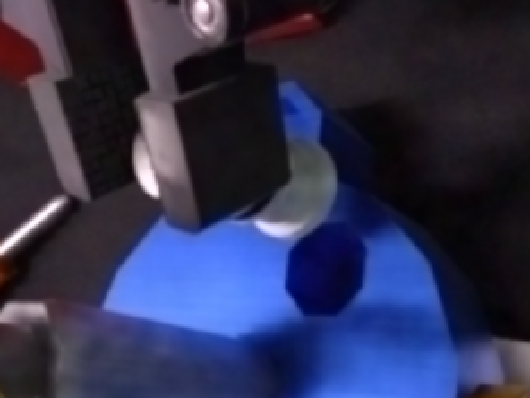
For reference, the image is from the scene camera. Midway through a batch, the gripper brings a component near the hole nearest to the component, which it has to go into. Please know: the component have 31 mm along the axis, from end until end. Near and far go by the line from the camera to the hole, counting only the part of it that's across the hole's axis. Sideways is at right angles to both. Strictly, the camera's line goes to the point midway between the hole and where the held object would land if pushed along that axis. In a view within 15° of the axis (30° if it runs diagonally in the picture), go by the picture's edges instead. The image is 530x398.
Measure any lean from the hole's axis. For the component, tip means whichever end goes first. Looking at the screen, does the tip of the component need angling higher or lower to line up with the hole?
Lower
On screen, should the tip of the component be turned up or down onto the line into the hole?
down
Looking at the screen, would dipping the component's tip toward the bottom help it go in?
Yes
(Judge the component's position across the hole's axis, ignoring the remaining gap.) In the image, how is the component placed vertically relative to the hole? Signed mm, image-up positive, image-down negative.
+11 mm
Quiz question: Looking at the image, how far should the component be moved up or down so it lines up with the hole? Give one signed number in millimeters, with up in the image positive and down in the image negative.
-11 mm
